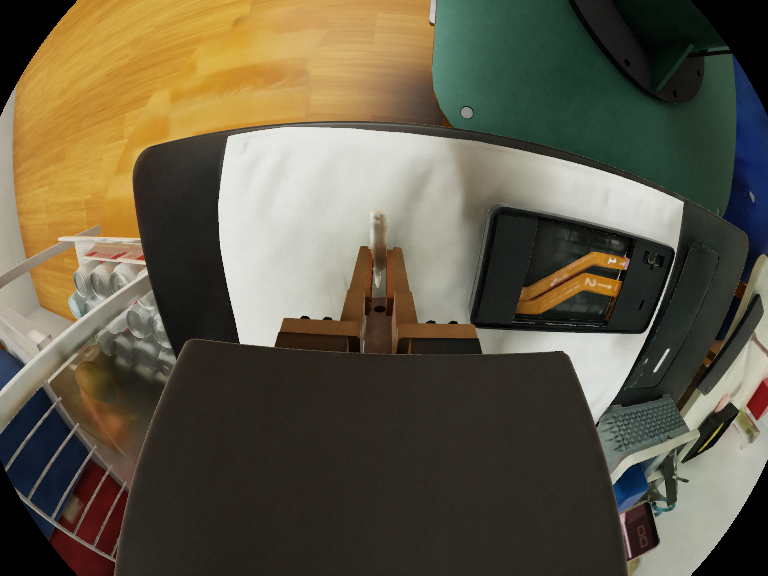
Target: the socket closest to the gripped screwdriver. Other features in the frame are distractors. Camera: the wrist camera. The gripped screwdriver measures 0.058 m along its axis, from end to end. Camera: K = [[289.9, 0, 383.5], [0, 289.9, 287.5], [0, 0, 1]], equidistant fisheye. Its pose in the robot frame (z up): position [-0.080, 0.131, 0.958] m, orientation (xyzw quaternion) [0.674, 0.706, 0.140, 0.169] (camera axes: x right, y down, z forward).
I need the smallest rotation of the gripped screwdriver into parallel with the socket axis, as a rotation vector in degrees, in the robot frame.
[4, -6, 7]
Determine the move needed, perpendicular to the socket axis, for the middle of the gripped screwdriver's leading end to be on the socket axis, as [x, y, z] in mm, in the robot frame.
[3.8, 0.7, 8.3]
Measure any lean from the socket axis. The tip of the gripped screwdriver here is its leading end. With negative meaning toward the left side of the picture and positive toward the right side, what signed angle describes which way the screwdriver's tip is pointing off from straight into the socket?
-6°
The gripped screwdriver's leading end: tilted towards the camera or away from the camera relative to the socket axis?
away
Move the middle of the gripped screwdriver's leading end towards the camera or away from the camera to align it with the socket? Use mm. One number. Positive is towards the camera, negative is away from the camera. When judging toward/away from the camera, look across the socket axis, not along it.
9.1
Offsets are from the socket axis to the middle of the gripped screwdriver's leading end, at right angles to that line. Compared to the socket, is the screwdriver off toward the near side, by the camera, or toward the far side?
Toward the far side, 9.1 mm.
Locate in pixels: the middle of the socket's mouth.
(379, 309)
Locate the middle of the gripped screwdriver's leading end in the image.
(377, 287)
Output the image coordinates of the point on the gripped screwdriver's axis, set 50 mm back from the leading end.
(378, 224)
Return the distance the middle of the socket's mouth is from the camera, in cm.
17.0 cm
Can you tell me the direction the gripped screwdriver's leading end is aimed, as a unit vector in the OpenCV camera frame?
[-0.02, 0.56, 0.83]
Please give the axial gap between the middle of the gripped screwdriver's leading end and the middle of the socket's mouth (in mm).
9.1 mm
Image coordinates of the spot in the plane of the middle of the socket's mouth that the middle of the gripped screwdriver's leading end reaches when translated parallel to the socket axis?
(379, 296)
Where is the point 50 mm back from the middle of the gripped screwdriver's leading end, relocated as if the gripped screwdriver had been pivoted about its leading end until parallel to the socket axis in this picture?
(365, 217)
